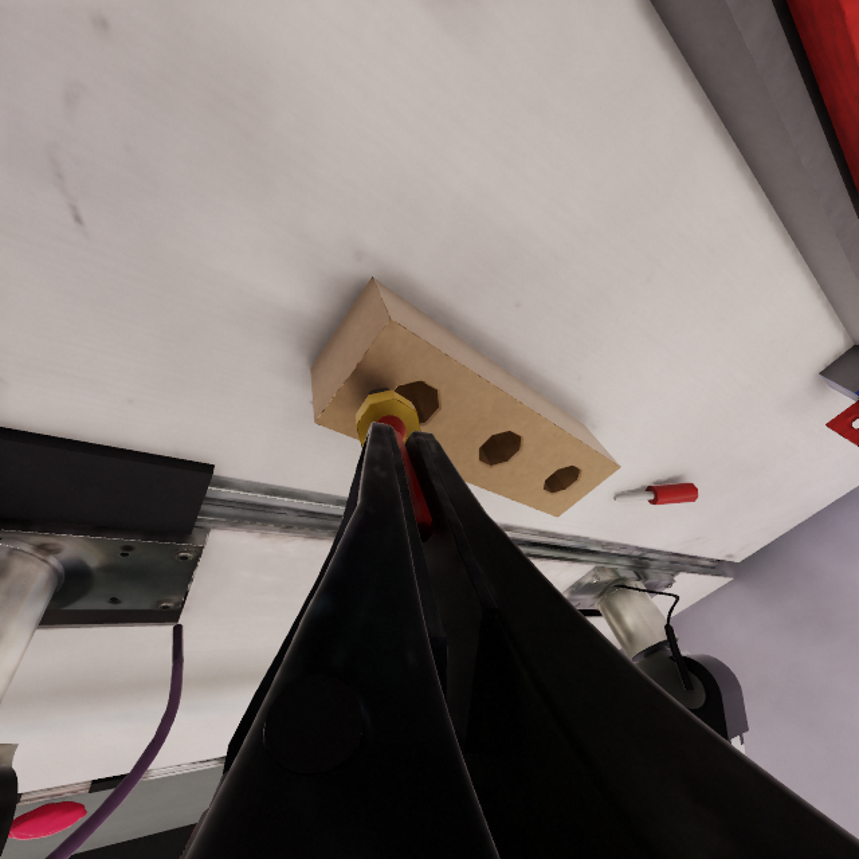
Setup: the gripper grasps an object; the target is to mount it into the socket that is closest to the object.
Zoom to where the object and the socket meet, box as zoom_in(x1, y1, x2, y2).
zoom_in(290, 290, 510, 510)
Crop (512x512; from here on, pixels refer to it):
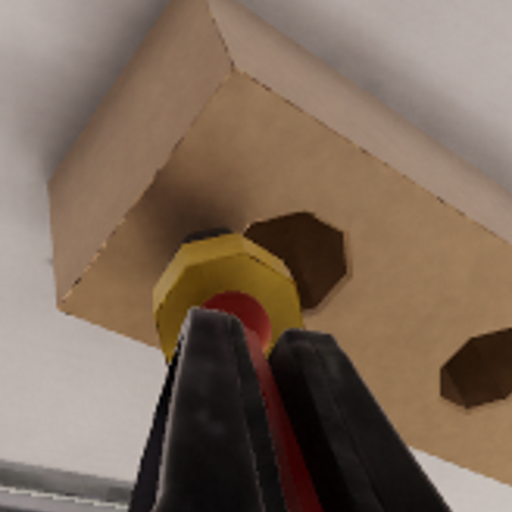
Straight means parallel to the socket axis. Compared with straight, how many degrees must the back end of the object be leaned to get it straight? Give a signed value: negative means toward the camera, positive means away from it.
+23°
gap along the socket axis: 6.5 mm
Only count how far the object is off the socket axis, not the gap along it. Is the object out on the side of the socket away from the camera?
No
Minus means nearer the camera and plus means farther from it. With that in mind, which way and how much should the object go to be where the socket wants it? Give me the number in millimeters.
+10.2 mm
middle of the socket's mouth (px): (286, 270)
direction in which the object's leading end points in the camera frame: [-0.19, -0.32, 0.93]
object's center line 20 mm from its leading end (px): (225, 306)
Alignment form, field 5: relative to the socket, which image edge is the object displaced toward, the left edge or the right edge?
Left edge
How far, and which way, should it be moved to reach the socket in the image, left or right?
12.5 mm right
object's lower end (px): (215, 272)
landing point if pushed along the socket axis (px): (209, 251)
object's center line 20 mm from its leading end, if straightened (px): (237, 347)
